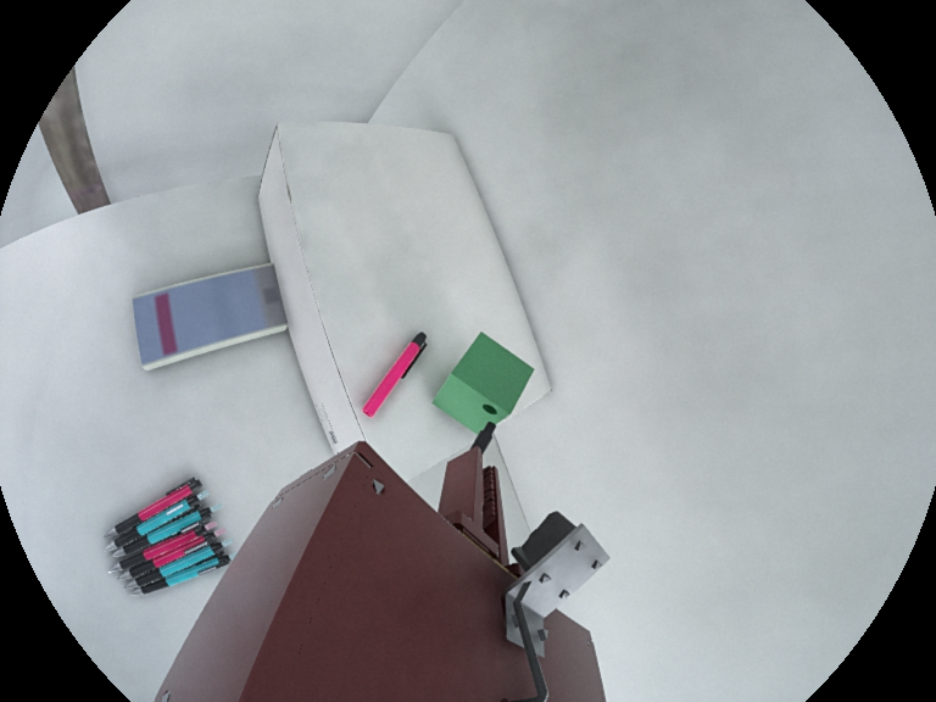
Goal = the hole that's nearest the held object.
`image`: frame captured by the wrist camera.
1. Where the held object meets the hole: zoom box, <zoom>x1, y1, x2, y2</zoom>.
<zoom>440, 360, 570, 490</zoom>
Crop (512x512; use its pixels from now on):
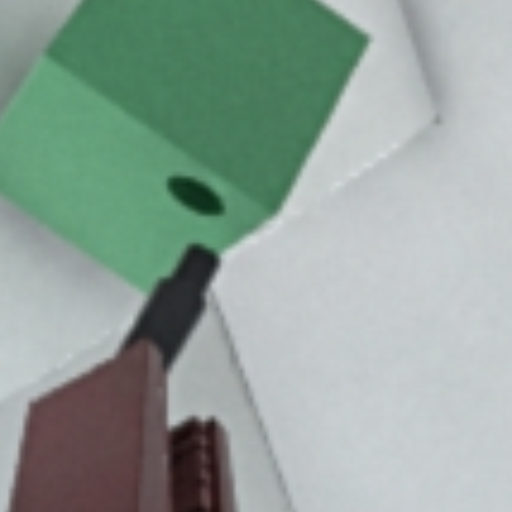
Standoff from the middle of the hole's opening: 9.2 mm
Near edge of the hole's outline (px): (203, 182)
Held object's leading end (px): (203, 257)
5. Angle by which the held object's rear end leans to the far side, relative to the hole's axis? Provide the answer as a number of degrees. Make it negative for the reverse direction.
-8
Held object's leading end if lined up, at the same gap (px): (171, 237)
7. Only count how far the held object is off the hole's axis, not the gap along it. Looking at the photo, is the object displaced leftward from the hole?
No
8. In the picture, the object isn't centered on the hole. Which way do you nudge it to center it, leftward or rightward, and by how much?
Leftward, 6.4 mm
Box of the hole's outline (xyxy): [166, 175, 225, 217]
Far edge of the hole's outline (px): (188, 209)
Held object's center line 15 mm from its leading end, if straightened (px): (162, 327)
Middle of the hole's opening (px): (195, 196)
